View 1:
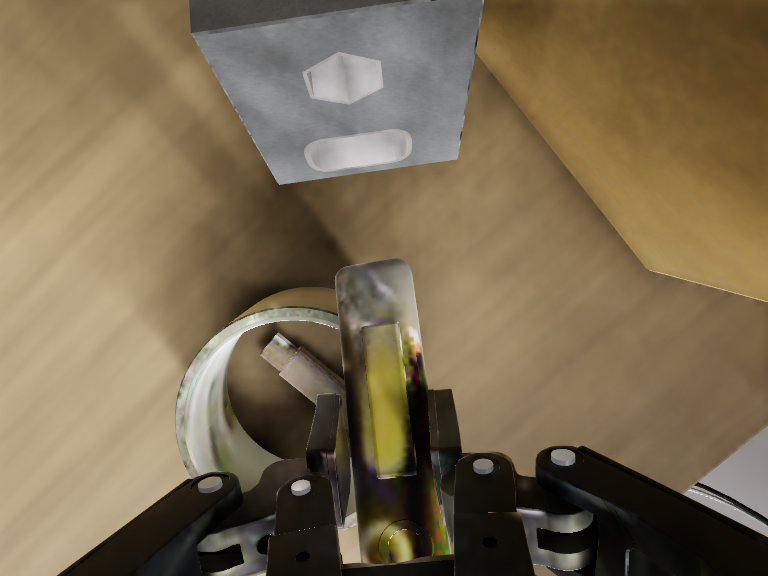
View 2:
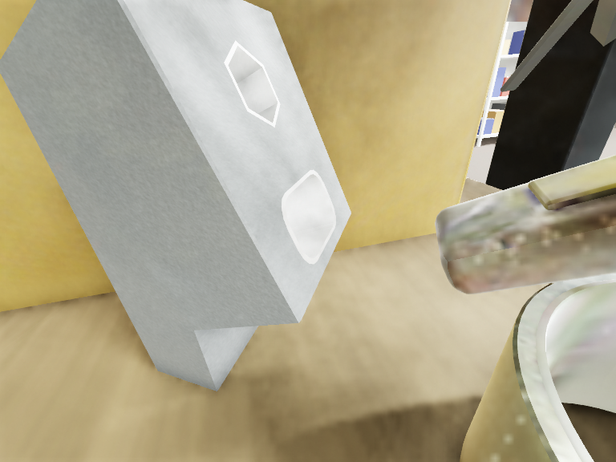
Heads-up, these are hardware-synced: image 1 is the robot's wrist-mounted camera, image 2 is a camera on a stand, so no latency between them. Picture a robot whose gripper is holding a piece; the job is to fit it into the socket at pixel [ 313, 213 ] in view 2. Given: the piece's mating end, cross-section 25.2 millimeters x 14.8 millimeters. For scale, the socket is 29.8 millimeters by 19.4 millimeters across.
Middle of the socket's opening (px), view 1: (358, 151)
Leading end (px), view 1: (372, 265)
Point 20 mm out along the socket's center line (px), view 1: (366, 211)
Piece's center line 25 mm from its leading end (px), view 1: (380, 338)
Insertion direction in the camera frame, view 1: [-0.13, -0.96, 0.23]
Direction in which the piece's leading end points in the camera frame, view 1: [-0.11, -0.94, 0.32]
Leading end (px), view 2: (440, 251)
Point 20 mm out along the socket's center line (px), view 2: (377, 194)
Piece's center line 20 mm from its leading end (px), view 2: (532, 230)
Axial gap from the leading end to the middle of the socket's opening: 31 mm
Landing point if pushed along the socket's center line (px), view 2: (337, 269)
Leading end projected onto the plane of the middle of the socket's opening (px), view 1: (361, 179)

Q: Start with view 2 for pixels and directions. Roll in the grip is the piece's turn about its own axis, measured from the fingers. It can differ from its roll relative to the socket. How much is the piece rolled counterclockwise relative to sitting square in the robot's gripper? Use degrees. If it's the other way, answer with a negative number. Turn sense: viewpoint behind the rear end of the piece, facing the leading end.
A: 7

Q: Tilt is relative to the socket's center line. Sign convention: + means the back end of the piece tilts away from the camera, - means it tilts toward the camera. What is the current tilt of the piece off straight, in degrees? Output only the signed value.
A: -3

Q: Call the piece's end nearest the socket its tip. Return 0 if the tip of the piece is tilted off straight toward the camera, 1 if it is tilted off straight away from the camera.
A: 1

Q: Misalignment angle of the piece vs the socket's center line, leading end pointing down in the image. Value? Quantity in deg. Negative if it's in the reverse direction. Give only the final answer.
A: 4

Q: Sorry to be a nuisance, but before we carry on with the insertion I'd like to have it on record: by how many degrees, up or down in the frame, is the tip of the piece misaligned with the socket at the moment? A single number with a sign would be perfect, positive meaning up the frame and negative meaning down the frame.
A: -4°

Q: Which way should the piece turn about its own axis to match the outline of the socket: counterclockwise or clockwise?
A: Clockwise

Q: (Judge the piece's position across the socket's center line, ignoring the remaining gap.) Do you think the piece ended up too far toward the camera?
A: No

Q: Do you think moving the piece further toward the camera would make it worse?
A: No
